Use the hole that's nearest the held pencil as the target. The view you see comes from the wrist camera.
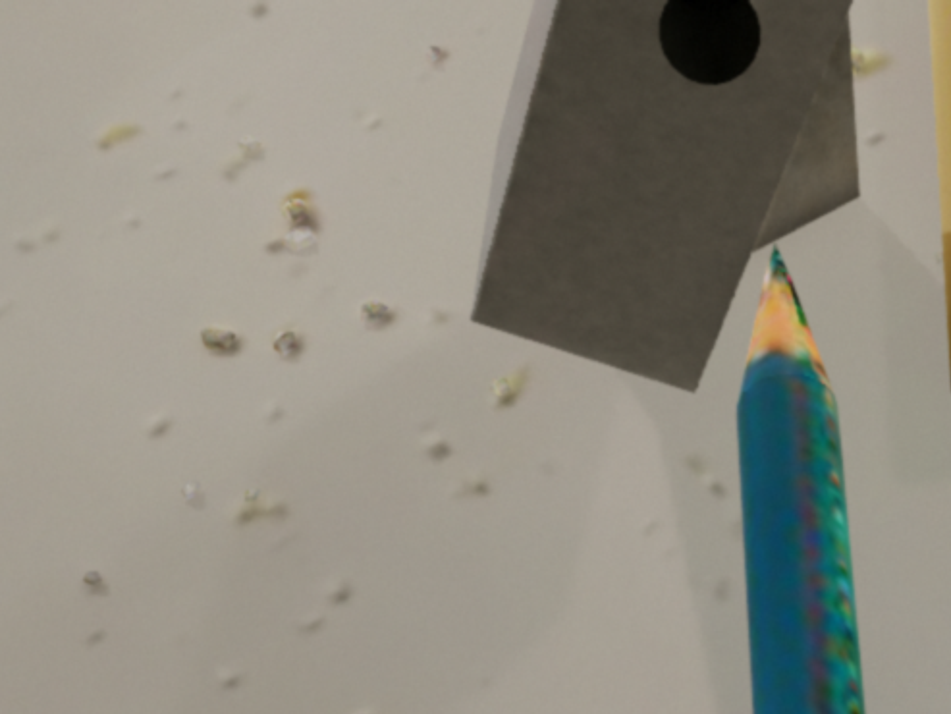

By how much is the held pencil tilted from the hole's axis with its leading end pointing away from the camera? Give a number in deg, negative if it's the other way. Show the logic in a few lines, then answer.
Leading end at (775, 244)
30 mm back along its center line: (797, 549)
If it were straight, that would be at (786, 483)
The difference has a component of 72.1 px away from the camera
At about 11.6 px/mm, that's 72.1 / 11.6 = 6.2 mm
Its tail end leans asin(6.2 / 30) = 12° that way, so its leading end points towards the camera
Answer: -12
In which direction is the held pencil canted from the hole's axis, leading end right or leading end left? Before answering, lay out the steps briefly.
Leading end at (775, 244)
30 mm back along its center line: (797, 549)
If it were straight, that would be at (786, 483)
The difference has a component of 11.3 px right
At about 14.37 px/mm, that's 11.3 / 14.37 = 0.8 mm
Its tail end leans asin(0.8 / 30) = 2° that way, so its leading end points left
Answer: Left
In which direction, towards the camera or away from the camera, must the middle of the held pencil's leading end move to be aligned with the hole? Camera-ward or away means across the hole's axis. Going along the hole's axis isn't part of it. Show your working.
Leading end at (775, 244), hole at (709, 33)
Gap along the axis ≈ 31.2 mm
Pushed straight in, it lands at (766, 58)
Its miss has a component of 24.9 px away from the camera
Scale that way ≈ 11.46 px/mm
Offset = 24.9 / 11.46 = 2.2 mm
Answer: Towards
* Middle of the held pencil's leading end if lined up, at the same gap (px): (710, 219)
